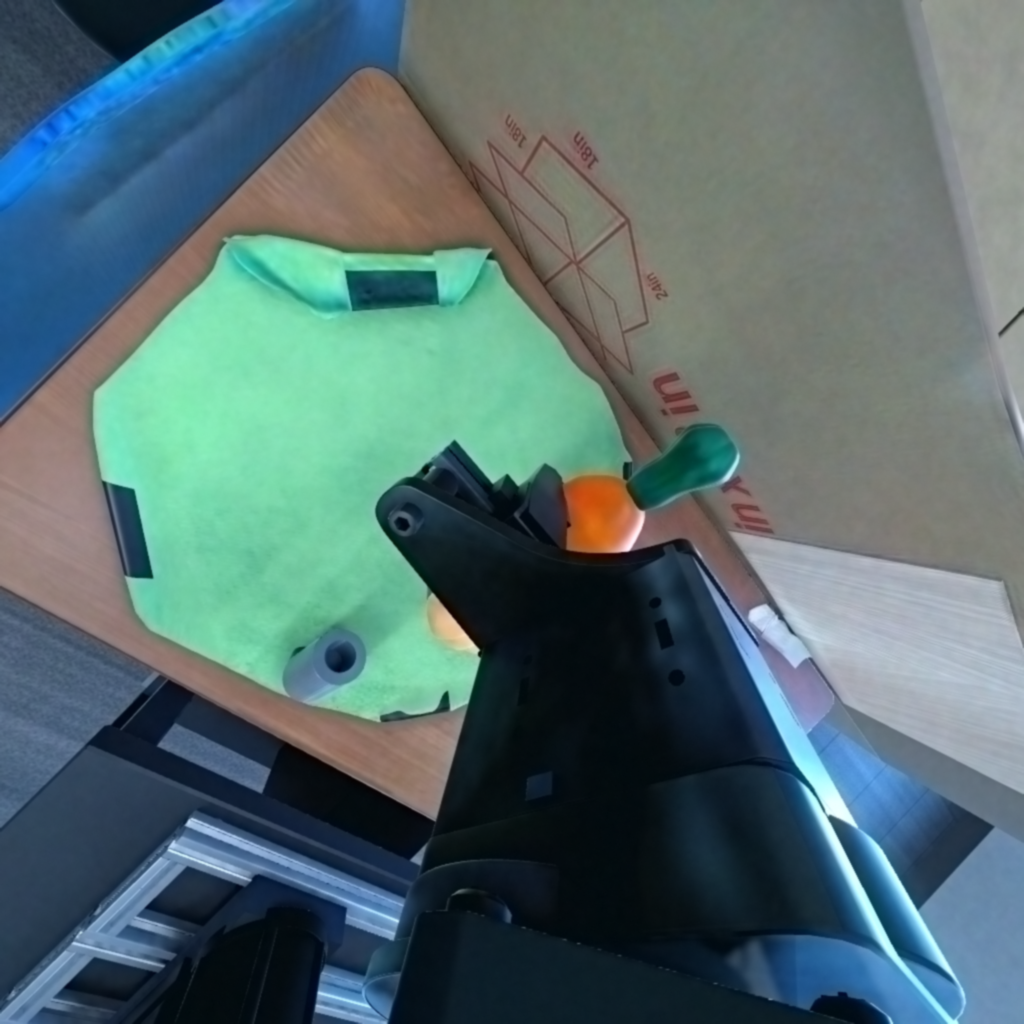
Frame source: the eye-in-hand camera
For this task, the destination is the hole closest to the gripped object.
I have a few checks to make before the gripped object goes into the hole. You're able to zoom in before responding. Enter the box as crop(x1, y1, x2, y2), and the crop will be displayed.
crop(300, 540, 490, 730)
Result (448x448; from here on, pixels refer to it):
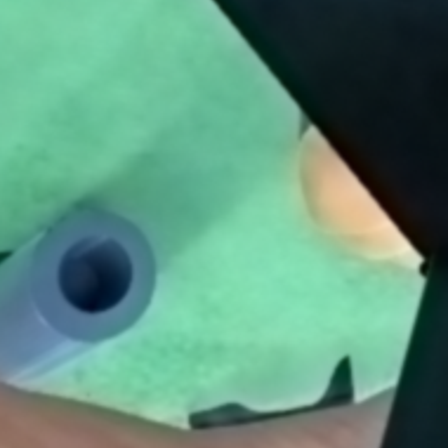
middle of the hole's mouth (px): (96, 273)
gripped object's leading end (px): (336, 146)
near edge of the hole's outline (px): (62, 293)
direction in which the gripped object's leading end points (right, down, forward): [-0.71, 0.49, 0.51]
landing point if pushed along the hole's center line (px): (92, 291)
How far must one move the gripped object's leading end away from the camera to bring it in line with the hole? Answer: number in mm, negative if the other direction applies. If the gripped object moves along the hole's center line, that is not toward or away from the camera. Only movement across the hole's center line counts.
2.8
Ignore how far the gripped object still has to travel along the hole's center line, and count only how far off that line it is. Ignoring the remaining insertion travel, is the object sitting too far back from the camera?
No.
